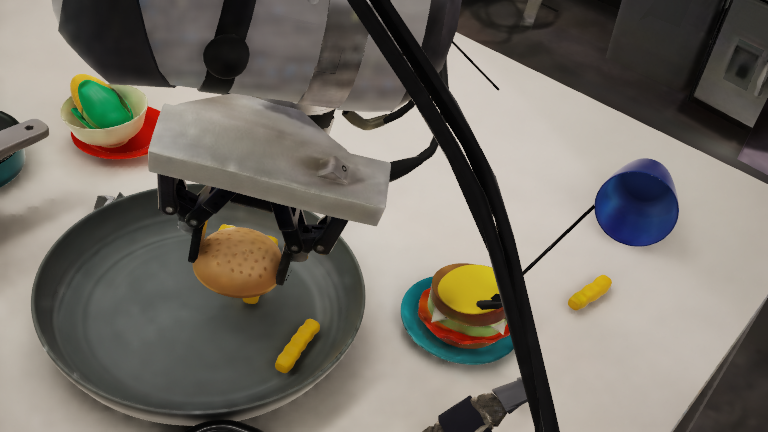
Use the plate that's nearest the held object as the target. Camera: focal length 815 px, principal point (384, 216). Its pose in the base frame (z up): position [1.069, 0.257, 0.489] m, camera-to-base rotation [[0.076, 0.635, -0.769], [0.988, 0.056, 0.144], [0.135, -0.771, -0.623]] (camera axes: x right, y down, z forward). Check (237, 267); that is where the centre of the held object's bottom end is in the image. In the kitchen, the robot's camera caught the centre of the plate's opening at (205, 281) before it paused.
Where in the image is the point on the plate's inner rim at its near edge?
(200, 411)
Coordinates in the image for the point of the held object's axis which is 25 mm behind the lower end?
(242, 243)
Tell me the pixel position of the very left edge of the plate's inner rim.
(36, 281)
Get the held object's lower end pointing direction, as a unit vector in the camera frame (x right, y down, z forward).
[-0.26, 0.74, 0.62]
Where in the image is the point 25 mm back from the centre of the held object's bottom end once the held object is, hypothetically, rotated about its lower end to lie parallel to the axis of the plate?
(238, 242)
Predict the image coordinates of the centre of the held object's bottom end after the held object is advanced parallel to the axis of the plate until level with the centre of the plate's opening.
(237, 277)
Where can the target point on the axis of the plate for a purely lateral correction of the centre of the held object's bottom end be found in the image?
(205, 270)
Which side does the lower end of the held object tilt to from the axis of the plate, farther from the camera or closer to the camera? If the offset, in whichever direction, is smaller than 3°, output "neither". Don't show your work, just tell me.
neither
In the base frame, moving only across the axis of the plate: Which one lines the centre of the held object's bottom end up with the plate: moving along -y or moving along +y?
-y
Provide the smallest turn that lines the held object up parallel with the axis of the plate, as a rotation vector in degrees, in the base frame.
[7, -2, 0]
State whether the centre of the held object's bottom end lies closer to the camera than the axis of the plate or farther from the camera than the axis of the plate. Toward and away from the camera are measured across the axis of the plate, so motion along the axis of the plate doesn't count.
farther
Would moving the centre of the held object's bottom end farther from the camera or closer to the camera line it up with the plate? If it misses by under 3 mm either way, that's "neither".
closer
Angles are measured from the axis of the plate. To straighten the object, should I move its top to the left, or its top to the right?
Top to the left
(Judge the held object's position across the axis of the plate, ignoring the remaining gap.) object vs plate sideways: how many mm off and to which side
24.5 mm, right
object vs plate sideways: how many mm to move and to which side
24.5 mm, left
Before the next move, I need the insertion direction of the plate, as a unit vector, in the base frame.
[0.00, 0.00, -1.00]
